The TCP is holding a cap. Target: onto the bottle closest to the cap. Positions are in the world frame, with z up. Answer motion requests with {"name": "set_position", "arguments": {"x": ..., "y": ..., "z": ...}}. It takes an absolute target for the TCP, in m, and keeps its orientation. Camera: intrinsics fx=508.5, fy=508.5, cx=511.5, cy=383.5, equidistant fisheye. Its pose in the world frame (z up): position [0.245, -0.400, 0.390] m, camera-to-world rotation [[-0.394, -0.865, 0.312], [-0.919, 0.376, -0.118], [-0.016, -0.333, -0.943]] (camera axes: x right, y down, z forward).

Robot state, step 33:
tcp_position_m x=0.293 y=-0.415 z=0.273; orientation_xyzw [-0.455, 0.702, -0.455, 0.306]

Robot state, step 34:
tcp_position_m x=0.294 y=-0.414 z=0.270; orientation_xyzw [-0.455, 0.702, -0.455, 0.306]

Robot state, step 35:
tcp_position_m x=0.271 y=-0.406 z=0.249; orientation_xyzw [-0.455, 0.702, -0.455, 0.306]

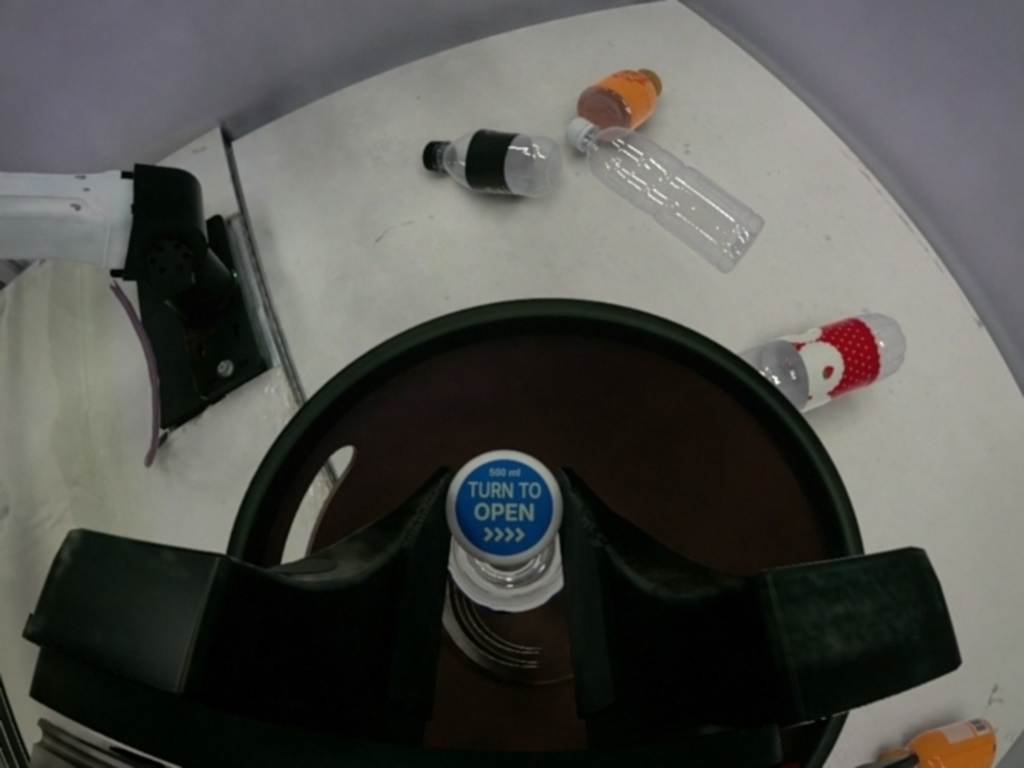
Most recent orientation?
[-0.455, 0.702, -0.455, 0.306]
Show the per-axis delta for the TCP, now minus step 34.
x=-0.023 y=0.008 z=-0.021
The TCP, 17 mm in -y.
{"name": "set_position", "arguments": {"x": 0.271, "y": -0.423, "z": 0.249}}
